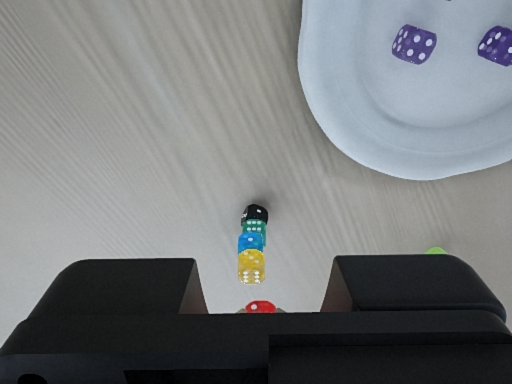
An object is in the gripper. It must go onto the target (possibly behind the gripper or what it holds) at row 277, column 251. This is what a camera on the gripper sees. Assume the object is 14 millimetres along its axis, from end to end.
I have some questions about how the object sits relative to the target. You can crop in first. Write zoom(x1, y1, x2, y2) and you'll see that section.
zoom(190, 240, 290, 340)
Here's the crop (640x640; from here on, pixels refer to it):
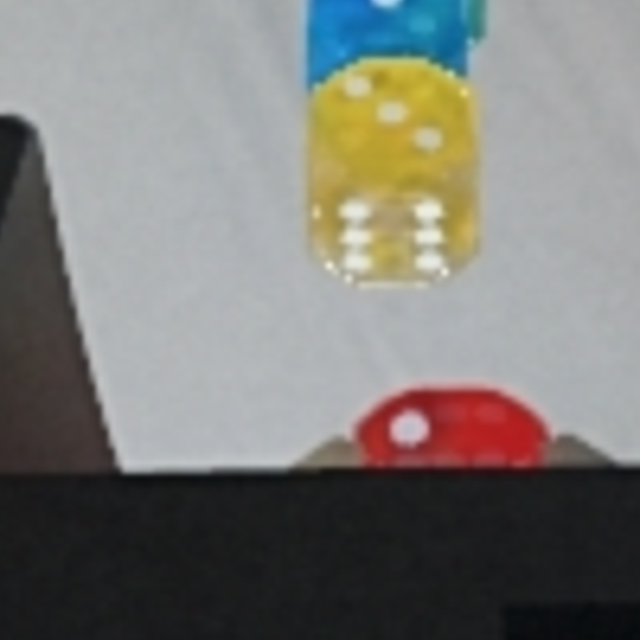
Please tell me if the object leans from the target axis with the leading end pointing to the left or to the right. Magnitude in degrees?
0°
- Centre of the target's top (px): (392, 237)
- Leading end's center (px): (450, 436)
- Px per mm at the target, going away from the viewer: 8.5
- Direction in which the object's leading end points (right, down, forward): [-0.01, -0.61, 0.80]
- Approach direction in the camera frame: [0.00, -0.56, 0.83]
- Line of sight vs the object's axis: 56°
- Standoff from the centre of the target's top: 19.2 mm
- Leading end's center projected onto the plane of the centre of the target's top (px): (447, 235)
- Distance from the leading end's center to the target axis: 4.4 mm
